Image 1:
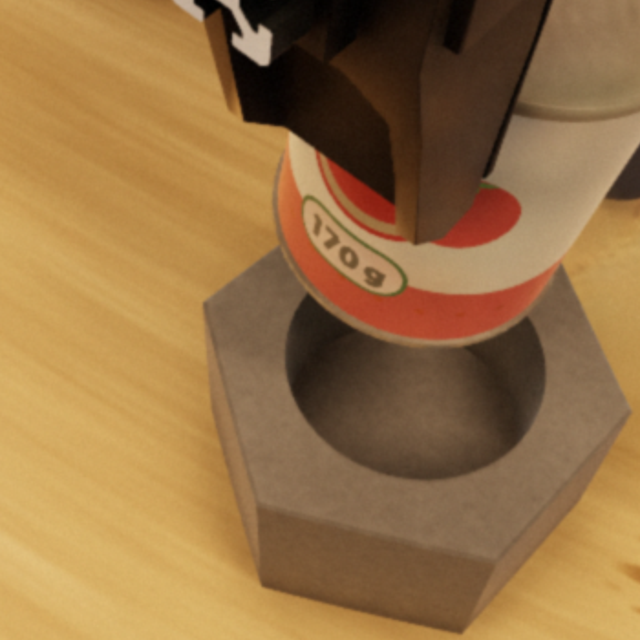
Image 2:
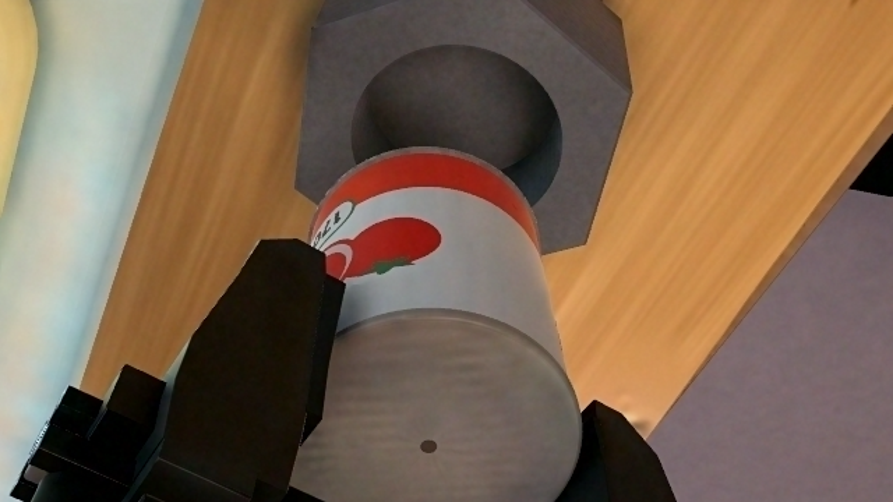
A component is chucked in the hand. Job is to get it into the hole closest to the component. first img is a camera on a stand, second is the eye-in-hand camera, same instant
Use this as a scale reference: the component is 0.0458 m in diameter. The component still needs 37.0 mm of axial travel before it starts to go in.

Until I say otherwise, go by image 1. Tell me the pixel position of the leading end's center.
(419, 212)
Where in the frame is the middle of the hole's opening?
(416, 358)
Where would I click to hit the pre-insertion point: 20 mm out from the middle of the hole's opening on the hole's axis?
(431, 297)
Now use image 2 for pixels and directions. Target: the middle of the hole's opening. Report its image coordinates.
(456, 143)
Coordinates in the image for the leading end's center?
(424, 252)
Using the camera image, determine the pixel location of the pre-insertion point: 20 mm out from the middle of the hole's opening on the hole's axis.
(449, 189)
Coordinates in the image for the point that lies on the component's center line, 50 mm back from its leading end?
(428, 409)
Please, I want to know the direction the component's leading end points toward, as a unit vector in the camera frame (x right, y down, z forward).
[-0.03, -0.49, 0.87]
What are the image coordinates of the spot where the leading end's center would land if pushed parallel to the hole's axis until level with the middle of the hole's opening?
(439, 160)
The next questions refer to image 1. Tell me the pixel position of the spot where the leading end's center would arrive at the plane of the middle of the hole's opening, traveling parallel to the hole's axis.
(394, 339)
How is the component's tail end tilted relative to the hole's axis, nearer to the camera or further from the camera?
nearer
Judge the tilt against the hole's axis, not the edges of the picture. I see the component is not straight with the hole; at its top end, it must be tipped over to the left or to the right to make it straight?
It must be tipped to the left.
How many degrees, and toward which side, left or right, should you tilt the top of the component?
6 degrees, left
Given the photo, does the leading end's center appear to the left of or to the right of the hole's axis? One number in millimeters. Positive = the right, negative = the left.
-4.8
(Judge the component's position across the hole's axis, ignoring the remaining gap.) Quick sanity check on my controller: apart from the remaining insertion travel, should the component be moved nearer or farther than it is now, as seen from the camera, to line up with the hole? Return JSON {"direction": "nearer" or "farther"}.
{"direction": "nearer"}
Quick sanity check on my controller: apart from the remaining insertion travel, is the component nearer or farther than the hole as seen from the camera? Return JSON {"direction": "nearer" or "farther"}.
{"direction": "farther"}
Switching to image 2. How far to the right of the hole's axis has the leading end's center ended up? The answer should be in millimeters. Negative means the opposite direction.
-3.0
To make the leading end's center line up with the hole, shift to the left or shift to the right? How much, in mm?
right, 3.0 mm
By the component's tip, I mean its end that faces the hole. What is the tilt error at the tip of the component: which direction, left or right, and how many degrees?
Left, 6°
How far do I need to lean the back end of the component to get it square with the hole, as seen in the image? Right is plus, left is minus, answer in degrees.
-6°
